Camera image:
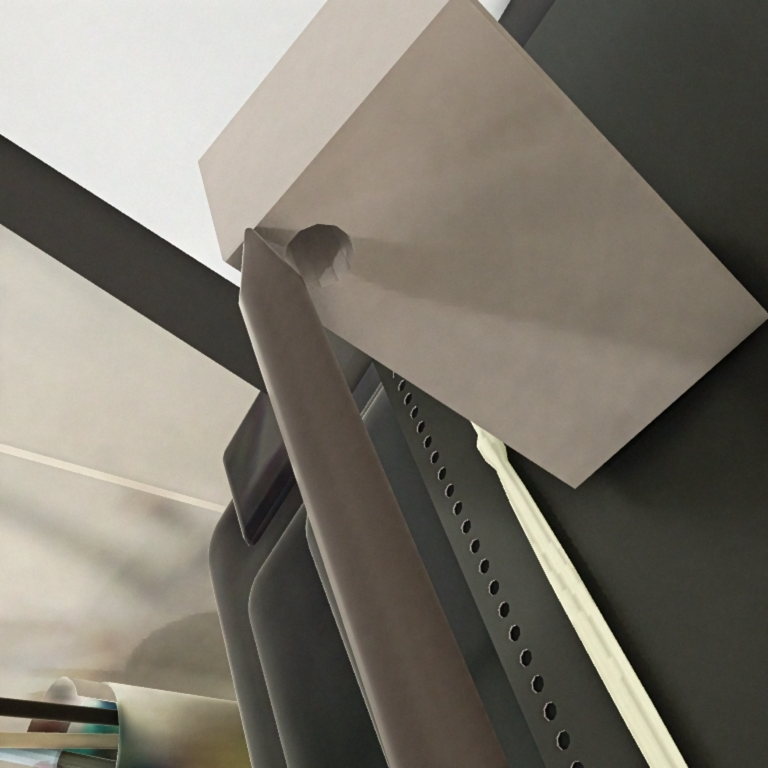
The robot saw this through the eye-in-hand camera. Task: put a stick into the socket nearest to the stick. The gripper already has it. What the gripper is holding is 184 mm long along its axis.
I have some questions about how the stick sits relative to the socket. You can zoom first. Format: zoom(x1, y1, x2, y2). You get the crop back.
zoom(130, 70, 480, 420)
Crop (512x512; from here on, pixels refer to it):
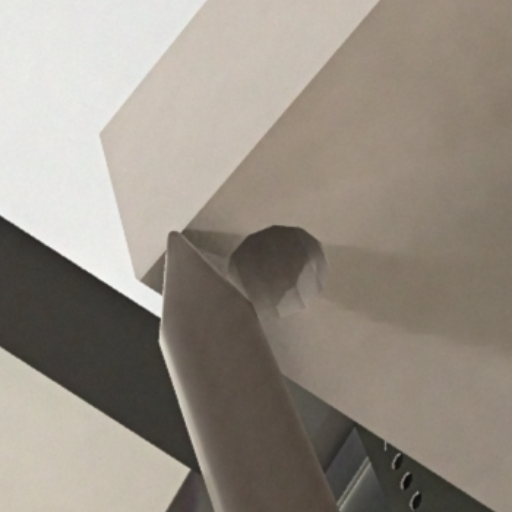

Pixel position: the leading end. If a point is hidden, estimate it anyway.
(173, 233)

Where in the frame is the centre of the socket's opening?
(277, 272)

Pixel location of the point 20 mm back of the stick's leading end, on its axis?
(224, 371)

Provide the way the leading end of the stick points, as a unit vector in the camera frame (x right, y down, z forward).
[-0.31, -0.66, 0.68]

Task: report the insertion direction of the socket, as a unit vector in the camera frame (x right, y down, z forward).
[-0.26, -0.59, 0.77]

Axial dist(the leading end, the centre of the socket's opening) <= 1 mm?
Yes

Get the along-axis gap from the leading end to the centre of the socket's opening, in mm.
0.5 mm

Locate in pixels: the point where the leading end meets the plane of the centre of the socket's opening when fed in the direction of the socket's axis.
(172, 231)

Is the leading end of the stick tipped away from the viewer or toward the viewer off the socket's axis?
Toward

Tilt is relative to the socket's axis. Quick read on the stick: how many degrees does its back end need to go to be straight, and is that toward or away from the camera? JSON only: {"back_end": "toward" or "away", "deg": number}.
{"back_end": "toward", "deg": 7}

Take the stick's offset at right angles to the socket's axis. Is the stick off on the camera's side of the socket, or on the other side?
the camera's side

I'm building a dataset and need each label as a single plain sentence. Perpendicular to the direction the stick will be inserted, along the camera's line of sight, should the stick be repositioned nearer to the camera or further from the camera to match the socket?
It should be repositioned further from the camera.
